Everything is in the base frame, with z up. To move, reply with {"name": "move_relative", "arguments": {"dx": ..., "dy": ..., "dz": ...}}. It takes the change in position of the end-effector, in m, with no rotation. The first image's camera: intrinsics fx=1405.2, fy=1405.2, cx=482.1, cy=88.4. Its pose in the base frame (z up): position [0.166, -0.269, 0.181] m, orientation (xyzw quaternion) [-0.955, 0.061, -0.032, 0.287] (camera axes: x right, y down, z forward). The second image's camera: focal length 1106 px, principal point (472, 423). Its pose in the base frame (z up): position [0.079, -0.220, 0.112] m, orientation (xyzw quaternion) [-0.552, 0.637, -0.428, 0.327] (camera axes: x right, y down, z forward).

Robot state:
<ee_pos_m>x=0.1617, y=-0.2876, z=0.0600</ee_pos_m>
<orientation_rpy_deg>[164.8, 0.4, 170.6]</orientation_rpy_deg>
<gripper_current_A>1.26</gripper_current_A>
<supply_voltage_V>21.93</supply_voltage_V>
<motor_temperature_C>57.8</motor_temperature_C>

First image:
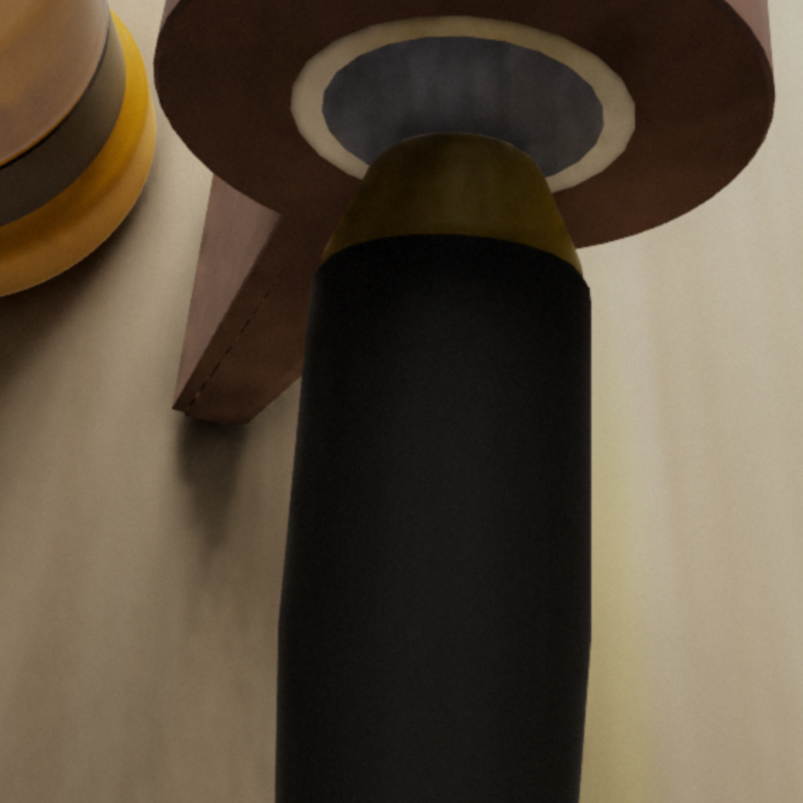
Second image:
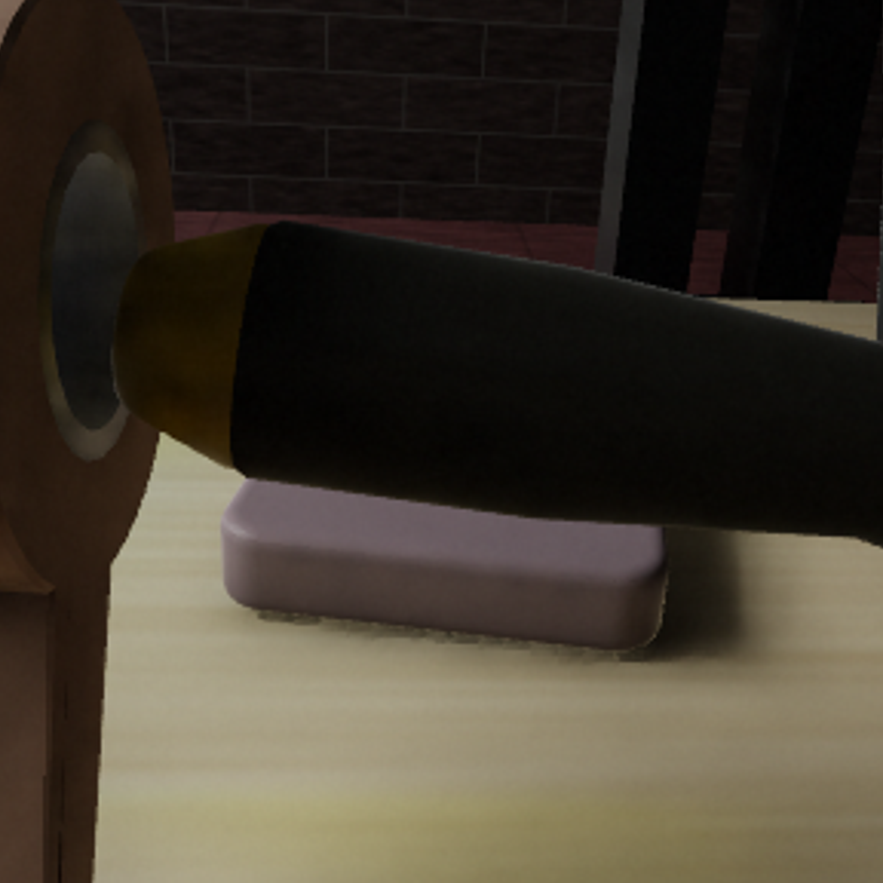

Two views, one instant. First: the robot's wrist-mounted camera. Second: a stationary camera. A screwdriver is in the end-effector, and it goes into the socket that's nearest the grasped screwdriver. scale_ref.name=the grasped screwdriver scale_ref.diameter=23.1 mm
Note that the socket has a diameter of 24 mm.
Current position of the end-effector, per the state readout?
x=0.1617, y=-0.2876, z=0.0600
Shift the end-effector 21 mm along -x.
{"name": "move_relative", "arguments": {"dx": -0.0210, "dy": 0.0000, "dz": 0.0000}}
